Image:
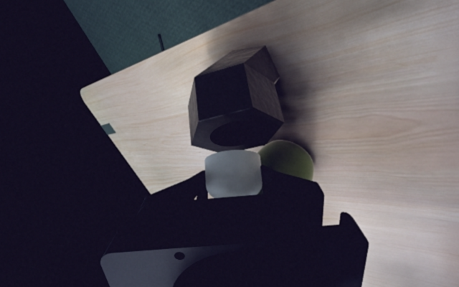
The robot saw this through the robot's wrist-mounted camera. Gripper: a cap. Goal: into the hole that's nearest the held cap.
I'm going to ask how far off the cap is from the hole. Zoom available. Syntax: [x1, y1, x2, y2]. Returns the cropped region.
[160, 90, 280, 210]
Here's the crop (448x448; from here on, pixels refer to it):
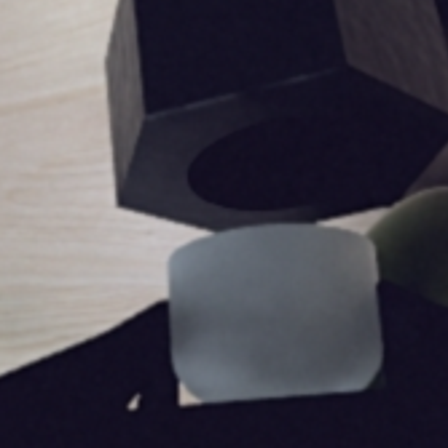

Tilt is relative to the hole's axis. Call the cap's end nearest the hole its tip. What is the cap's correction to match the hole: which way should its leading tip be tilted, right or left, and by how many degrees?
Left, 4.9 degrees

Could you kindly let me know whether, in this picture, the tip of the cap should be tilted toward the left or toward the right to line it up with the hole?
The tip should be tilted toward the left.

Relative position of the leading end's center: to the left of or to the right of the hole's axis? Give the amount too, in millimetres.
6.3 mm left

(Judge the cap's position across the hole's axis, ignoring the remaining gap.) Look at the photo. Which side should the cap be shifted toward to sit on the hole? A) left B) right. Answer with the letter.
B

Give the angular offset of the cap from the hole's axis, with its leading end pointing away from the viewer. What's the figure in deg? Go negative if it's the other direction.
-3.6

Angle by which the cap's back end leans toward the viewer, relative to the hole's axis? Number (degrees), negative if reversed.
-3.6

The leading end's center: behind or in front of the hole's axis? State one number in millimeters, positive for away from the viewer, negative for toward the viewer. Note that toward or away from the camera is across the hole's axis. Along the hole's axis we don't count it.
-7.8

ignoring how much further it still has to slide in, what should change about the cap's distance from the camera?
make it farther
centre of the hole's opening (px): (286, 168)
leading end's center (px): (271, 257)
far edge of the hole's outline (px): (291, 208)
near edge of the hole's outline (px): (279, 120)
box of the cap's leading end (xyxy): [167, 222, 374, 286]
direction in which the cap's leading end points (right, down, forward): [-0.06, -0.93, 0.36]
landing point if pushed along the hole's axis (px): (255, 157)
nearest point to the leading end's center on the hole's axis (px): (302, 265)
